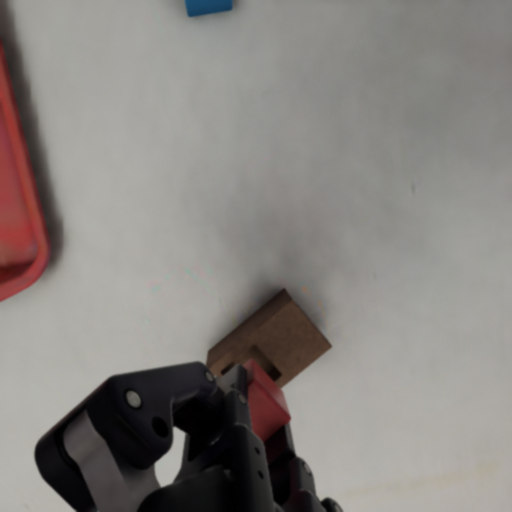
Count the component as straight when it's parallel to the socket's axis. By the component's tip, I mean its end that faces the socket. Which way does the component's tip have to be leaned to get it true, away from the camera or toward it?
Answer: Toward

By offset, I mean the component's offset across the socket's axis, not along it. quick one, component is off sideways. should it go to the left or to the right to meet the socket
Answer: to the right

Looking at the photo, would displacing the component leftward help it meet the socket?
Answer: No

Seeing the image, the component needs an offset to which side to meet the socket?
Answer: The right

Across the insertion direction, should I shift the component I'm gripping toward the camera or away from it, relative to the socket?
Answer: I should shift it away from the camera.

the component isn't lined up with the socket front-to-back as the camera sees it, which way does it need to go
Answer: back, away from the camera
